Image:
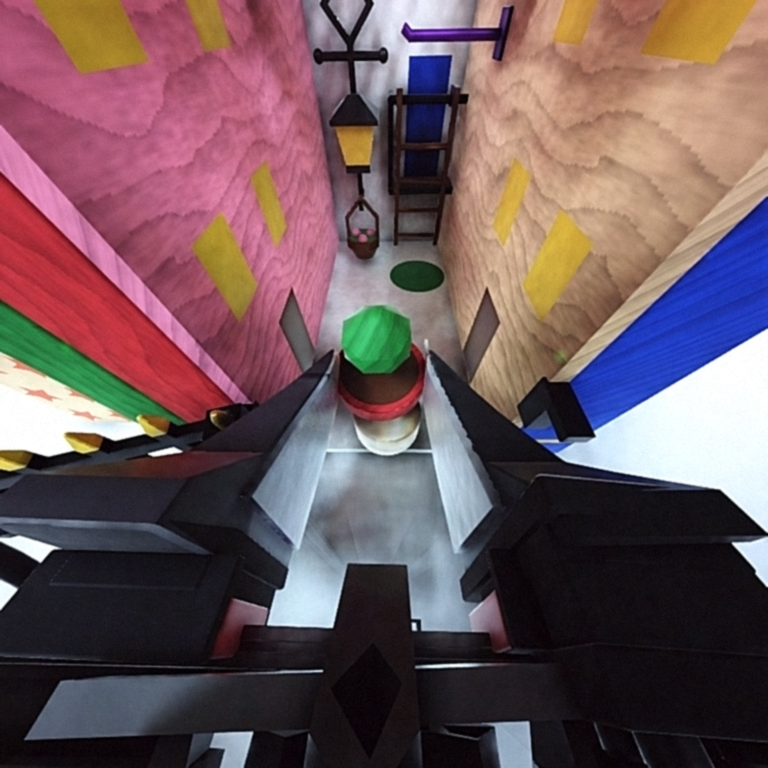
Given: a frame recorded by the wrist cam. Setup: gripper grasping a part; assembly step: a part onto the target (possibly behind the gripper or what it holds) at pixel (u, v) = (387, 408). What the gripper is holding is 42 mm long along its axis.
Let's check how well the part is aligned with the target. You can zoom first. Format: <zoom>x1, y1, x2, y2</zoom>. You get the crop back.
<zoom>240, 260, 490, 510</zoom>
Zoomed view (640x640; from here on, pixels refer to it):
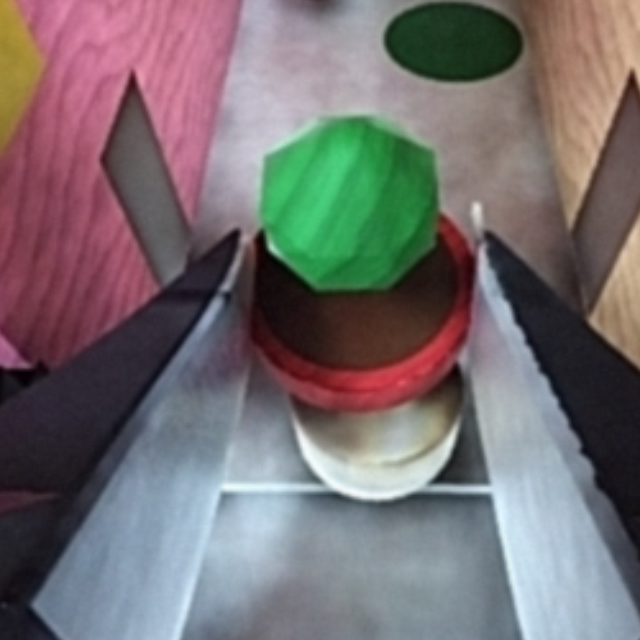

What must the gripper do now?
Swing the part's rear end 7° away from the camera, pivoting on its leading end. Move the part 2.6 mm right and 11.5 mm towards the camera. Then slide it straight on.
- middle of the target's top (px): (376,379)
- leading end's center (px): (359,307)
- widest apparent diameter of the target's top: 173 px
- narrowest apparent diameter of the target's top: 153 px
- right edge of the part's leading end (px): (470,304)
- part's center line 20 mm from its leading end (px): (354,243)
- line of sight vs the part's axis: 28°
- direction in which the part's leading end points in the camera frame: [0.03, 0.45, 0.89]
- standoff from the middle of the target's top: 4.9 mm
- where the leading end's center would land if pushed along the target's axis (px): (360,323)
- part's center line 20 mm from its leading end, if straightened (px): (356,229)
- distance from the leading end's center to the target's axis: 11.8 mm
